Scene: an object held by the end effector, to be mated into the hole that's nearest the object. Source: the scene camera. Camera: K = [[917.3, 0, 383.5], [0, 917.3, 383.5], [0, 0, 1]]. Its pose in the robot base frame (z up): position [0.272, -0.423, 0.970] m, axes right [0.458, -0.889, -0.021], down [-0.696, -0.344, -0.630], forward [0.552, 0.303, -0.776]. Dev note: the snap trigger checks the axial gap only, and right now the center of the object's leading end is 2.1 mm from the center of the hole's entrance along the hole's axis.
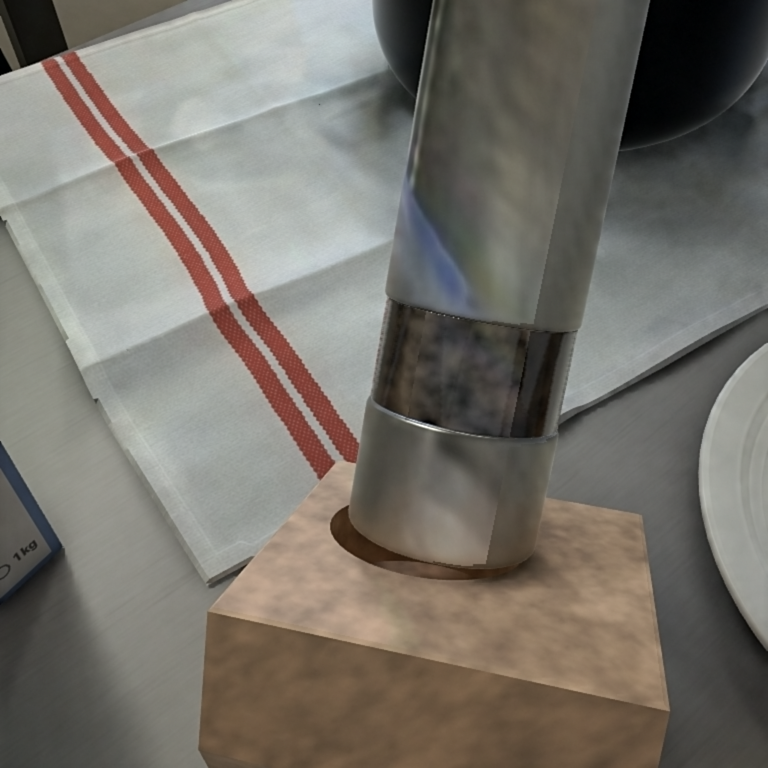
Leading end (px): (440, 531)
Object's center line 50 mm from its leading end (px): (472, 361)

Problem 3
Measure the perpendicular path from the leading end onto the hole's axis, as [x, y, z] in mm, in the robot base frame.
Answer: [0.3, 3.8, -0.9]
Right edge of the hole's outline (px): (526, 548)
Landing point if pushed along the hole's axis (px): (439, 538)

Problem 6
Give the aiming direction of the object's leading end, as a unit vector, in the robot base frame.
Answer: [-0.64, -0.13, -0.76]
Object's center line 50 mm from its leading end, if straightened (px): (463, 362)

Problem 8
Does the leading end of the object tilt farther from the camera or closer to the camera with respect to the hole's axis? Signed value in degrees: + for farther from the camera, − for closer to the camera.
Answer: -4
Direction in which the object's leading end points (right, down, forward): [-0.16, 0.97, 0.19]

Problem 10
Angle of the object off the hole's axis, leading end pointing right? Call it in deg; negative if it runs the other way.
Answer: -3

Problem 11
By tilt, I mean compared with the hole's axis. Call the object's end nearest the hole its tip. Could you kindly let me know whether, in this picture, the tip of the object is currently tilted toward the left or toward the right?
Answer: The tip is tilted toward the left.
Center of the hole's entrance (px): (427, 533)

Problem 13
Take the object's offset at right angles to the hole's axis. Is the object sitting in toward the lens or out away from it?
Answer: in
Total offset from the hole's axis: 0.39 cm
